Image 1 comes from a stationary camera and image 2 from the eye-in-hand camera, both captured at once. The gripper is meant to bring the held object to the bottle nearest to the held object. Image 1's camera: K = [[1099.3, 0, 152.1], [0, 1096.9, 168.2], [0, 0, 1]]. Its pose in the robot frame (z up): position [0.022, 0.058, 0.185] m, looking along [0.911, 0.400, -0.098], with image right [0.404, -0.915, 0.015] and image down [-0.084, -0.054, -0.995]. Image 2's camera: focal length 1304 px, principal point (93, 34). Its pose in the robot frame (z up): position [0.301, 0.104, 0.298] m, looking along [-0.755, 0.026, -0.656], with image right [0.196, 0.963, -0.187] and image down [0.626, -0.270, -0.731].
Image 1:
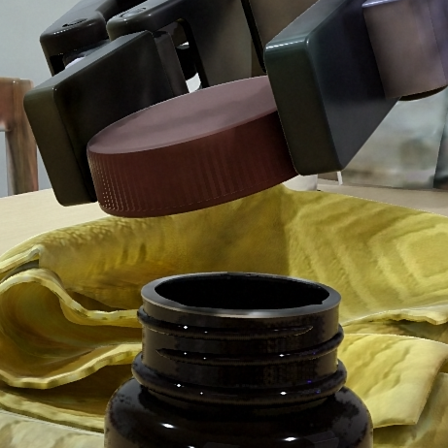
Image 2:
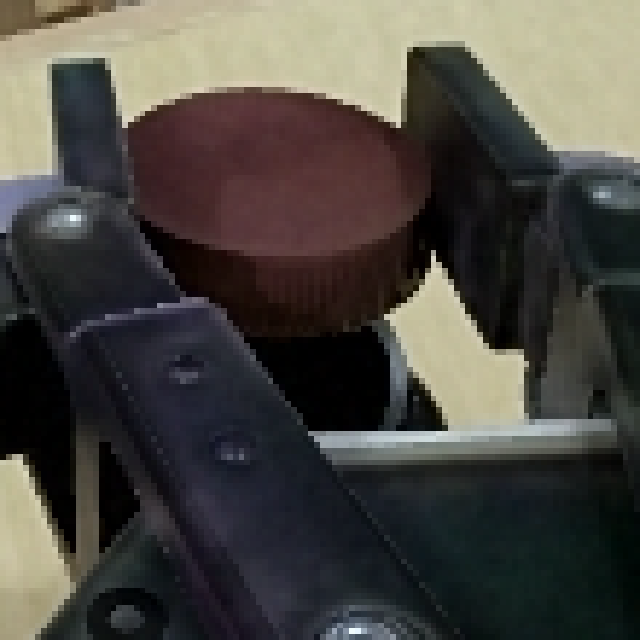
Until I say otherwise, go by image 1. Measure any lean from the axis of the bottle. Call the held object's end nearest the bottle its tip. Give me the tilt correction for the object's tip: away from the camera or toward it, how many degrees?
Toward the camera, 9°
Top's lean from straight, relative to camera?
9° toward the camera.
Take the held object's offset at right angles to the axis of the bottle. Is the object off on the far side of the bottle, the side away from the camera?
No
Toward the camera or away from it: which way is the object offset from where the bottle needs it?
Toward
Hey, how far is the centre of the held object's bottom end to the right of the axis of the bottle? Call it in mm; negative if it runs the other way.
-4.4
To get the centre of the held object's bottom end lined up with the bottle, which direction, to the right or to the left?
right
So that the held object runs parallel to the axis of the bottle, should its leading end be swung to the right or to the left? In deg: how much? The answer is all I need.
left, 17 degrees
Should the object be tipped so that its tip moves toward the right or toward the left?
Its tip should move toward the left.
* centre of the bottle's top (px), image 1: (240, 290)
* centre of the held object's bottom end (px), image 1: (217, 170)
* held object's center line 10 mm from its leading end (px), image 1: (201, 115)
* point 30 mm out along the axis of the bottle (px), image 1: (244, 119)
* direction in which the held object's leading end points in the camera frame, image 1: [0.28, 0.93, 0.23]
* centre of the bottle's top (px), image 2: (274, 373)
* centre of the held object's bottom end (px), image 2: (263, 234)
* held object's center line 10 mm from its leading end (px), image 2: (267, 166)
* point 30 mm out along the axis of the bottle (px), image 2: (250, 232)
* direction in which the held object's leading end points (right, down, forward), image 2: [0.01, 0.90, 0.43]
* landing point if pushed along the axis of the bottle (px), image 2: (279, 333)
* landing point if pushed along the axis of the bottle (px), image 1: (214, 295)
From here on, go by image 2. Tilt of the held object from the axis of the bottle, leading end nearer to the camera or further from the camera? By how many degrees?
nearer, 16 degrees
